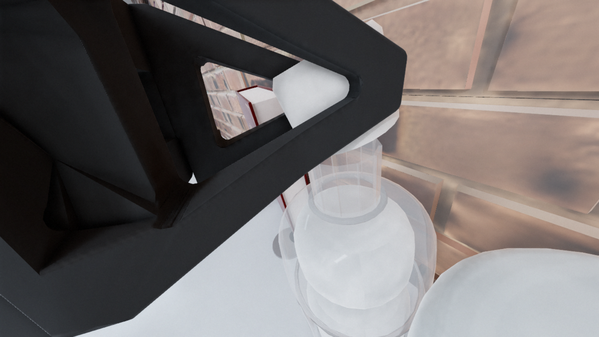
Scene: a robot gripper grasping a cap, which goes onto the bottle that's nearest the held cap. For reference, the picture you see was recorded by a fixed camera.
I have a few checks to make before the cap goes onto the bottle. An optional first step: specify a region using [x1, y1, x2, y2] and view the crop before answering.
[260, 40, 450, 230]
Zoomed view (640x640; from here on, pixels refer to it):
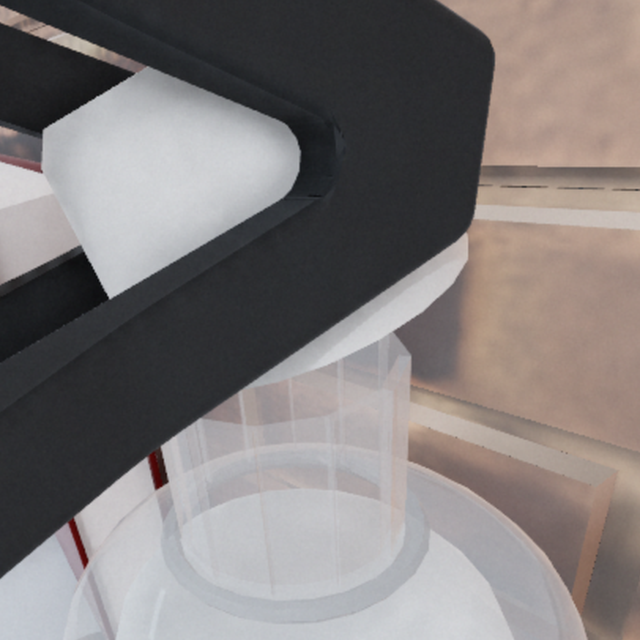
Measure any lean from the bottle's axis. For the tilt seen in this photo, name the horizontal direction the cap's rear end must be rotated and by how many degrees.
Right, 15°
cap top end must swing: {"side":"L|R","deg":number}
{"side":"R","deg":15}
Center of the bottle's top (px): (270, 361)
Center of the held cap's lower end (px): (290, 300)
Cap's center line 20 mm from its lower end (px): (225, 134)
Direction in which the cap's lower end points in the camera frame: [0.46, 0.77, 0.45]
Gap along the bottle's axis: 8 mm
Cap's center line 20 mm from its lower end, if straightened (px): (276, 115)
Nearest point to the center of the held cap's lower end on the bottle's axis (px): (264, 302)
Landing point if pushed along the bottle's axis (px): (295, 361)
